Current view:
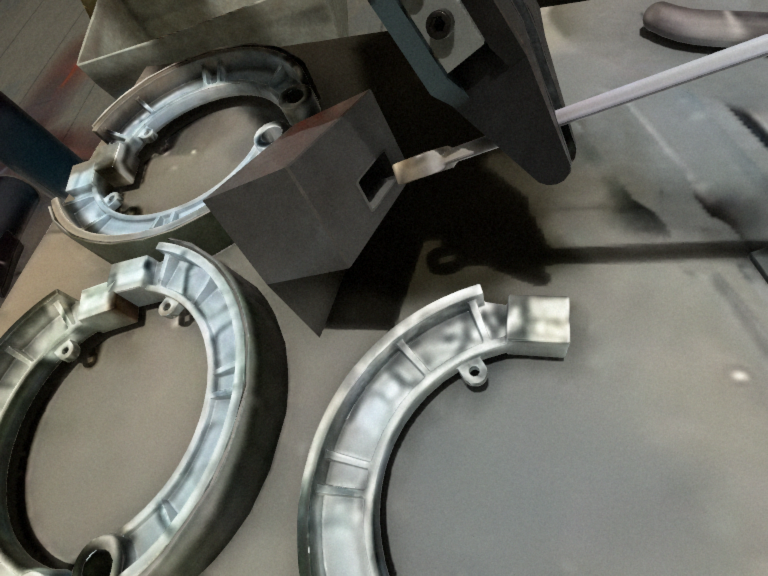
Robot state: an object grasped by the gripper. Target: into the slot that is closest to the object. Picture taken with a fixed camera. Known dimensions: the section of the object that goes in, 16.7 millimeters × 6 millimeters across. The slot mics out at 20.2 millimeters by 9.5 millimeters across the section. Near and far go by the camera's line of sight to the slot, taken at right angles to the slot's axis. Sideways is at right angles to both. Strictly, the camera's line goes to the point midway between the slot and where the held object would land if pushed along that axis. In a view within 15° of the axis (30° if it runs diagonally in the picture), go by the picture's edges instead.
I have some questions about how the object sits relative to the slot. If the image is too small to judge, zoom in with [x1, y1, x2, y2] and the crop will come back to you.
[330, 30, 660, 360]
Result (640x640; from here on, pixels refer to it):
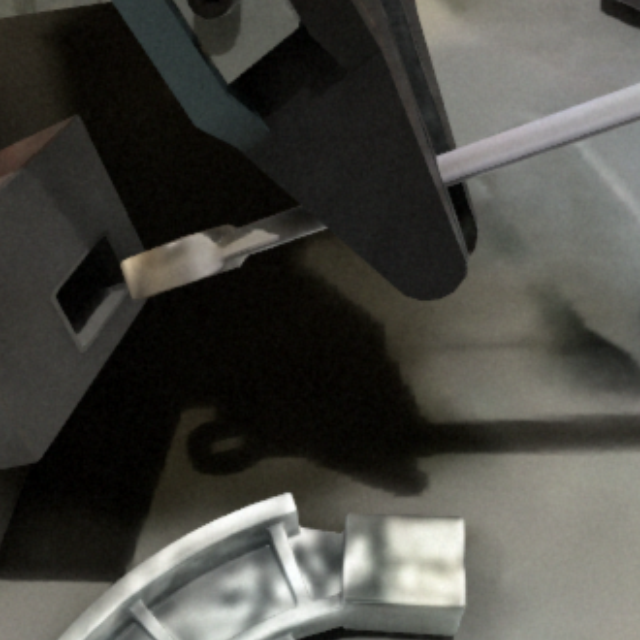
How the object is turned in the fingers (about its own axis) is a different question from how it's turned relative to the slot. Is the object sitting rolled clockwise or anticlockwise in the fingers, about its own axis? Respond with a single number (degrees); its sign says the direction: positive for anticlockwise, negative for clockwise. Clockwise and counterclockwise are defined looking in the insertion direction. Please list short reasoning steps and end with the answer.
Across its leading end, its midline runs from [128, 260] to [140, 299]
Square in the fingers, that would run from [125, 261] to [142, 298]
So it's rolled about 16° clockwise
So: -16
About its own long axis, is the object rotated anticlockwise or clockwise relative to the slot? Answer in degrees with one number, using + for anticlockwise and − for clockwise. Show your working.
Across its leading end, its midline runs from [128, 260] to [140, 299]
Matched to the slot, that would run from [125, 262] to [143, 297]
So it's rolled about 21° clockwise
So: -21
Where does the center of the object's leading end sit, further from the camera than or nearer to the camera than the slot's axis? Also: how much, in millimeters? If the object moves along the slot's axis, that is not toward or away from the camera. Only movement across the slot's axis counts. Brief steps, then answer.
Leading end at [134, 280], slot at [94, 289]
Gap along the axis ≈ 8.7 mm
Pushed straight in, it lands at [87, 295]
Its miss has a component of 8.6 px nearer to the camera
Scale that way ≈ 3.46 px/mm
Offset = 8.6 / 3.46 = 2.5 mm
So: Nearer, 2.5 mm
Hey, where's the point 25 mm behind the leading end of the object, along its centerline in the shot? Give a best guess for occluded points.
[289, 225]
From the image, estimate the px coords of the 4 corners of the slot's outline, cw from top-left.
[104, 233], [130, 284], [84, 349], [54, 295]
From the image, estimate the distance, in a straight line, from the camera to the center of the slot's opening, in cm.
14.2 cm
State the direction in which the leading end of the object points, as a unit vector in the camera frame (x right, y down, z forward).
[-0.80, 0.14, 0.58]
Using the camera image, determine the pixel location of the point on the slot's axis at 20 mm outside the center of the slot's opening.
[207, 252]
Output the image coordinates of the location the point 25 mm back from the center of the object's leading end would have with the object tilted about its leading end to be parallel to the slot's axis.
[291, 229]
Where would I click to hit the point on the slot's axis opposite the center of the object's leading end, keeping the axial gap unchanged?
[141, 274]
